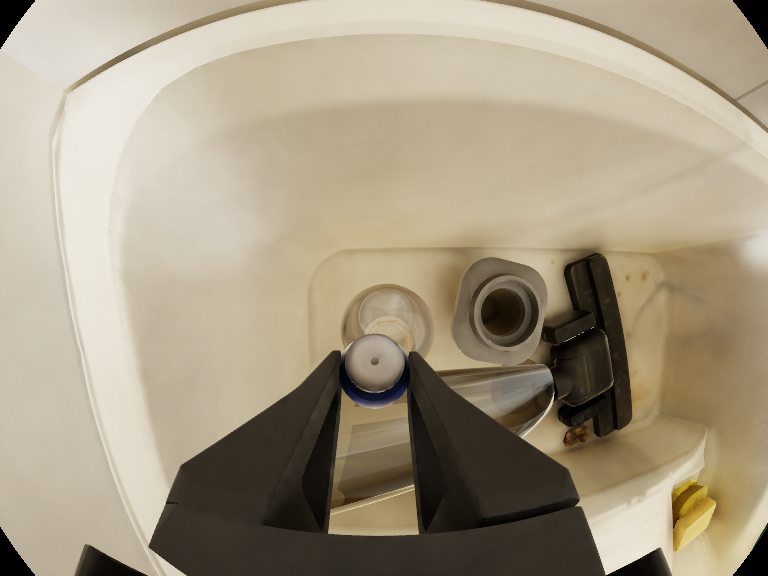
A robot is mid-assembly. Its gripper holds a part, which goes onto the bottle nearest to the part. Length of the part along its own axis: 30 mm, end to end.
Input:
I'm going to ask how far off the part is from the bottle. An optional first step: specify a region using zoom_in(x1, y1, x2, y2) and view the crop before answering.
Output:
zoom_in(270, 310, 450, 490)
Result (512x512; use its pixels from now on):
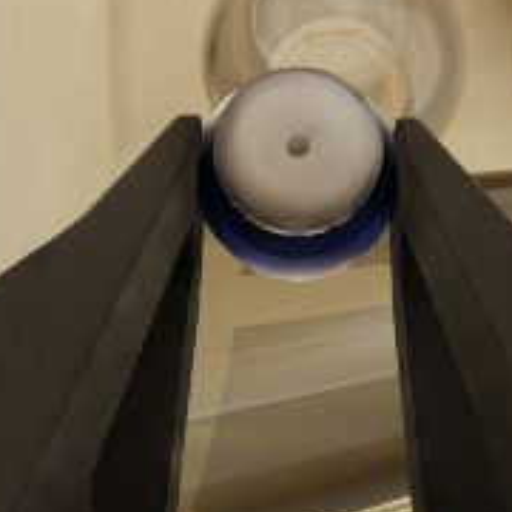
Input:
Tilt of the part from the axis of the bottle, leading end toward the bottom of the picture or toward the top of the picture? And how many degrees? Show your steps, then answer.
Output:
Leading end at (297, 187)
30 mm back along its center line: (298, 146)
If it were straight, that would be at (288, 258)
The difference has a component of 106.2 px toward the top of the picture
At about 8.91 px/mm, that's 106.2 / 8.91 = 11.9 mm
Its rear end leans asin(11.9 / 30) = 23° that way, so its leading end points toward the bottom of the picture
Answer: 23 deg down
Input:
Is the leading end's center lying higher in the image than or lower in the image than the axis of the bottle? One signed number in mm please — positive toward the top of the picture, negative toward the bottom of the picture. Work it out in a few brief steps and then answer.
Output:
Leading end at (297, 187), bottle at (336, 100)
Gap along the axis ≈ 15.8 mm
Pushed straight on, it lands at (300, 161)
Its miss has a component of 61.1 px toward the bottom of the picture
Scale that way ≈ 6.25 px/mm
Offset = 61.1 / 6.25 = 9.8 mm
Answer: -9.8
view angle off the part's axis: 8 deg
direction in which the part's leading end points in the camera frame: [-0.03, 0.42, 0.91]
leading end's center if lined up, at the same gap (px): (338, 118)
